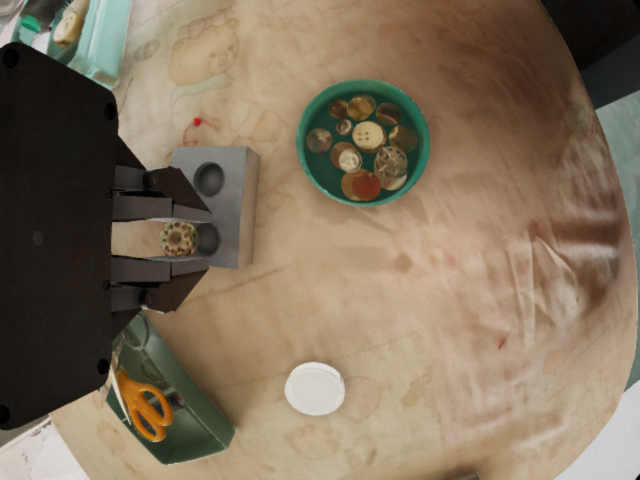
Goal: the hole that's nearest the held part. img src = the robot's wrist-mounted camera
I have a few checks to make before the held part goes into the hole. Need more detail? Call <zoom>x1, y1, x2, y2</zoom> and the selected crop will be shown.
<zoom>150, 190, 250, 290</zoom>
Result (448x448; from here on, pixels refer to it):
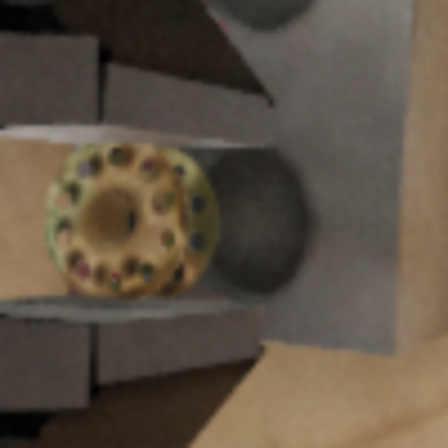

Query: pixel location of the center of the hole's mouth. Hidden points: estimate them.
(242, 220)

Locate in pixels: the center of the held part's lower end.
(148, 223)

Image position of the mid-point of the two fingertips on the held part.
(166, 223)

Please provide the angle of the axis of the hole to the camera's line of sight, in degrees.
27.1°

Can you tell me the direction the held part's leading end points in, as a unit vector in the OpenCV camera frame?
[-0.06, 0.00, 1.00]

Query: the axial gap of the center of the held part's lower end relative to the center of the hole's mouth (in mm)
17 mm

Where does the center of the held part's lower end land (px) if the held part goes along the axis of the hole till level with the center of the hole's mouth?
(209, 216)

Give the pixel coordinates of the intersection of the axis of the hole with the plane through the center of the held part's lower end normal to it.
(183, 227)

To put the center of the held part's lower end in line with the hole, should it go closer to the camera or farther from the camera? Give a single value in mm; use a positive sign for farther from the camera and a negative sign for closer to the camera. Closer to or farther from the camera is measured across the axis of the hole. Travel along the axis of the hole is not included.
-5

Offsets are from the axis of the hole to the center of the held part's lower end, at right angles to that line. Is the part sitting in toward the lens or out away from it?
out

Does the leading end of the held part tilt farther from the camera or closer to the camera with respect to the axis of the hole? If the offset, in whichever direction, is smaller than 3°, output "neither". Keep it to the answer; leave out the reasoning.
Farther

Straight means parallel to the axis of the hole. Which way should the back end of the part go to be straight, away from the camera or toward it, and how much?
Away from the camera, 9.0 degrees.
